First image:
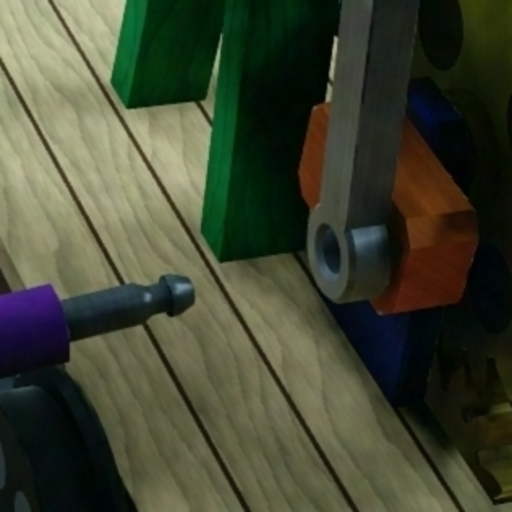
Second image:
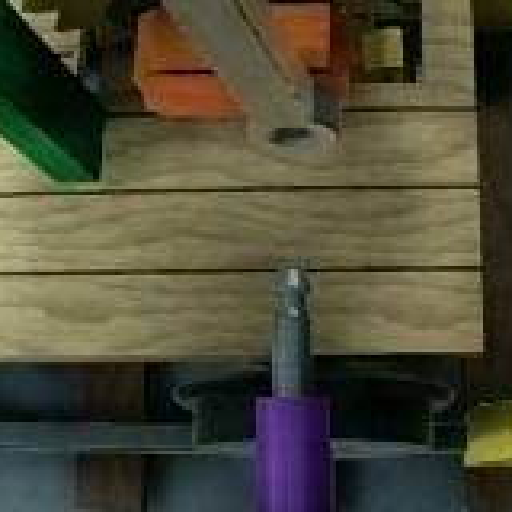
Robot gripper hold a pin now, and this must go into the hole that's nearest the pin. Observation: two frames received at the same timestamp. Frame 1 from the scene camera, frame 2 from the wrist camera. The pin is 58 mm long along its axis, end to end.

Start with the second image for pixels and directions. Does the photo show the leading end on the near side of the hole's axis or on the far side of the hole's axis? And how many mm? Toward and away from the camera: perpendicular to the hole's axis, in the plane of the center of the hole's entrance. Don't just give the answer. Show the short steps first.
The second image: leading end at (292, 270), hole at (293, 136)
The first image: leading end at (190, 290), hole at (328, 252)
Let g be the gap along the axis, d the offset away from the second image's camera, and s the offset to the right in the second image
s ≈ 0.1 mm
In the second image it looks 20.6 mm out along the axis: 0.94 g + 0.35 d = 20.6
In the first image it looks 2.2 mm across the axis (down is positive): 0.67 d + 0.74 s = 2.2
Solving: g = 20.7 mm, d = 3.2 mm
Answer: 3.2 mm to the far side
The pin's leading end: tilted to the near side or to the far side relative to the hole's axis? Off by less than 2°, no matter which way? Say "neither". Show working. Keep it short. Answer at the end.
If it were straight, the pin would be seen about 77° from end-on
It's seen about 82° from end-on
Its tail end leans 82 - 77 = 5° to the far side, so its leading end points to the near side
Answer: near side
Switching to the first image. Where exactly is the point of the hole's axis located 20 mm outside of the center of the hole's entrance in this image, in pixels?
(199, 273)
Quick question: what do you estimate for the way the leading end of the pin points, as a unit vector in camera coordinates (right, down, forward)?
[0.93, -0.24, 0.27]
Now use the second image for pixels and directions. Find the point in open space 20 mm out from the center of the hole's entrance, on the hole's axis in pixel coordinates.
(291, 260)
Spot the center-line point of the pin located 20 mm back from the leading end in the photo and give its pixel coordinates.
(292, 399)
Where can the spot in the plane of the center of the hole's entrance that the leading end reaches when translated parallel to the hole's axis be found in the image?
(293, 143)
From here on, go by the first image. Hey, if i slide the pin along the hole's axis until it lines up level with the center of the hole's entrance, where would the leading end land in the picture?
(323, 268)
